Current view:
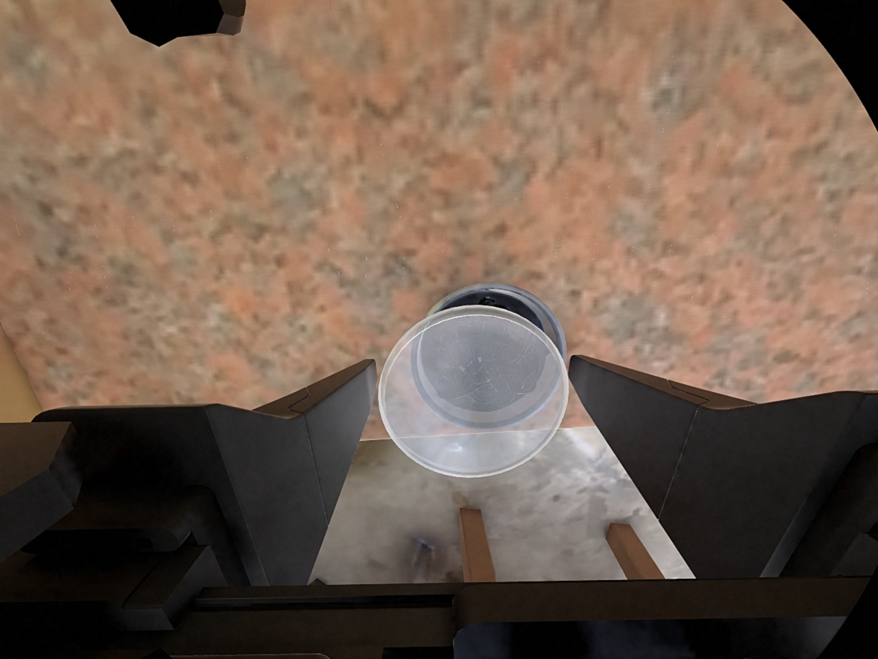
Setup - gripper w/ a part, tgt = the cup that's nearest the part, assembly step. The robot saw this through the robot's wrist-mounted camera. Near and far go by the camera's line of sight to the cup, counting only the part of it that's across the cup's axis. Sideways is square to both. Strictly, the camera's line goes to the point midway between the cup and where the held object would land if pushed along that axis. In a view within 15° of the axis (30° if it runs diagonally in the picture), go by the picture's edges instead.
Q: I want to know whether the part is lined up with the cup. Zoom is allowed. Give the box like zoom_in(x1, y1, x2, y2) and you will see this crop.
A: zoom_in(320, 190, 640, 510)
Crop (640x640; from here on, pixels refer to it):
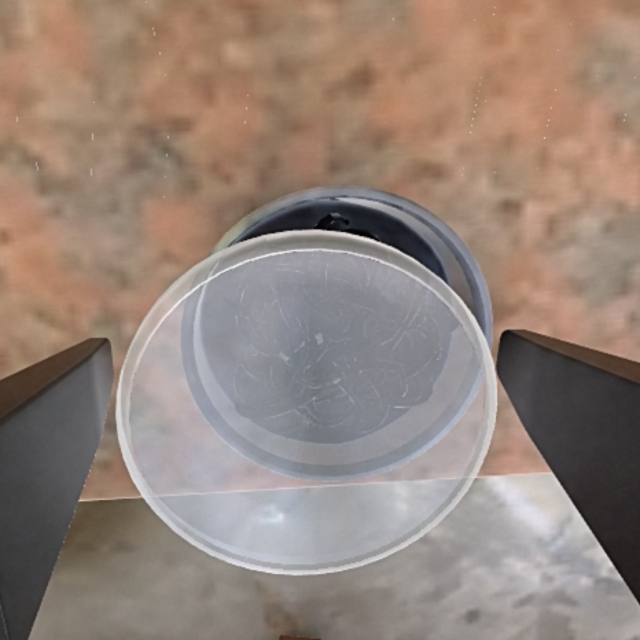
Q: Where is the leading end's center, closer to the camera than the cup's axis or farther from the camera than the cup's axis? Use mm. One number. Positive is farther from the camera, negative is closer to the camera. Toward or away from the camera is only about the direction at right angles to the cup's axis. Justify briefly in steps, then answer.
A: Leading end at [303, 409], cup at [337, 345]
Gap along the axis ≈ 16.5 mm
Pushed straight on, it lands at [295, 378]
Its miss has a component of 17.0 px farther from the camera
Scale that way ≈ 3.69 px/mm
Offset = 17.0 / 3.69 = 4.6 mm
Answer: 4.6
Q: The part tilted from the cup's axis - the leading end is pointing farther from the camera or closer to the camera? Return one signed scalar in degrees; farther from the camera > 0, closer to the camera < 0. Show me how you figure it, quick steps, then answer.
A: Leading end at [303, 409]
10 mm back along its center line: [309, 434]
If it were straight, that would be at [309, 432]
The difference has a component of 2.4 px farther from the camera
At about 4.39 px/mm, that's 2.4 / 4.39 = 0.5 mm
Its tail end leans asin(0.5 / 10) = 3° that way, so its leading end points closer to the camera
Answer: -3
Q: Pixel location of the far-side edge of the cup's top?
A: [386, 475]
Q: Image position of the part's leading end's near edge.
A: [235, 243]
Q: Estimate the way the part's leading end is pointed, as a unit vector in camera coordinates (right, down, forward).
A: [-0.01, -0.29, 0.96]
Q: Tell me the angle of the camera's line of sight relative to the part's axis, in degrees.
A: 31 degrees
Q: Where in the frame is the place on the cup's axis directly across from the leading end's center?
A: [351, 371]
